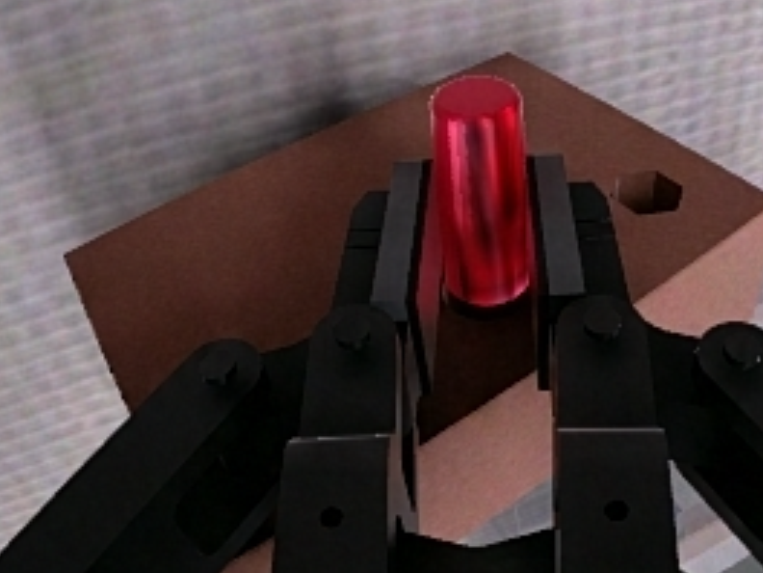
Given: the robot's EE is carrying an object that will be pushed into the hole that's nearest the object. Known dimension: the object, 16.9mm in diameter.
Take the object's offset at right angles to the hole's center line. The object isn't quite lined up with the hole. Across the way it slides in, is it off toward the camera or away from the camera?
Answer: away
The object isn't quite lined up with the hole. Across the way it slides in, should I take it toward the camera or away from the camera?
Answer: toward
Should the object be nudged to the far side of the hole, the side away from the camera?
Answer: No
